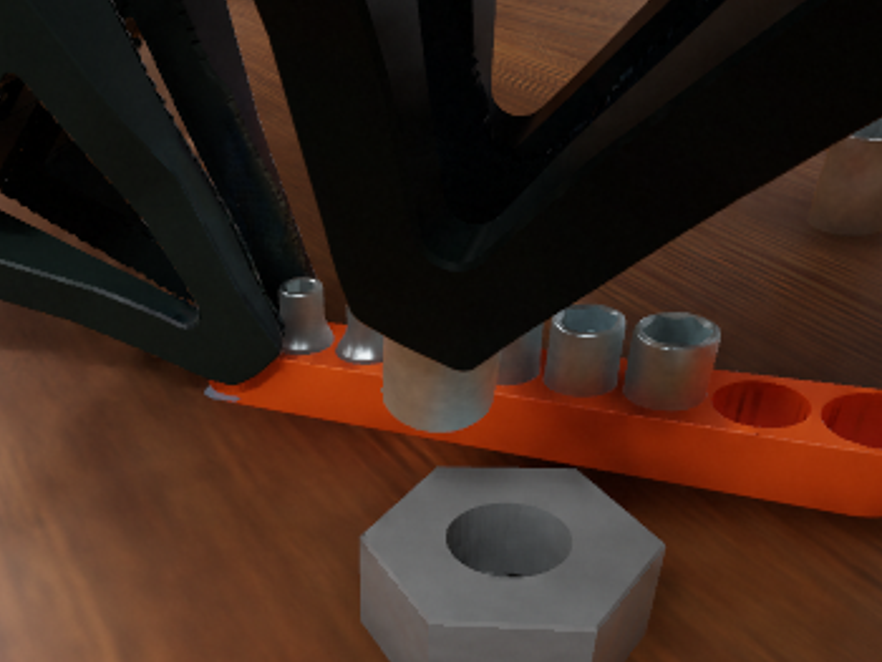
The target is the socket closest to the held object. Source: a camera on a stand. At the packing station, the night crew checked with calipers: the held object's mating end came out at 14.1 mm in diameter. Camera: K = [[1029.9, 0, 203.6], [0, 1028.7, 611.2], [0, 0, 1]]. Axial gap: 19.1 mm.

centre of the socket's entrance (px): (508, 538)
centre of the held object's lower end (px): (437, 393)
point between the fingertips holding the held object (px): (438, 289)
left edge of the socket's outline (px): (445, 535)
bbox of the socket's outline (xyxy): [445, 502, 572, 577]
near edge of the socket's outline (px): (507, 577)
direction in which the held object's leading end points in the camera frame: [0.10, 0.52, 0.85]
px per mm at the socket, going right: 7.8
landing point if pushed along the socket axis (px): (431, 515)
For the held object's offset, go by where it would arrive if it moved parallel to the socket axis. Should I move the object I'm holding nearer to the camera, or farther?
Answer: I should move it nearer.
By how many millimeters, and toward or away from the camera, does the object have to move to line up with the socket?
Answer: 4 mm toward the camera.
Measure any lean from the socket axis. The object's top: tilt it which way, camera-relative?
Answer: Away from the camera.
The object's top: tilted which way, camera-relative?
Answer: Toward the camera.
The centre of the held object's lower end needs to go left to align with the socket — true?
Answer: no
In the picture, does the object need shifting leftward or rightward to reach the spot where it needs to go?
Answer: It needs shifting rightward.
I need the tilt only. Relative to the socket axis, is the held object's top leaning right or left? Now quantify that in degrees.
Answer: right, 4°
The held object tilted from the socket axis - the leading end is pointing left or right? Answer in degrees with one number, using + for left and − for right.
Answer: 4
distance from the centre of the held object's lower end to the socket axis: 11 mm
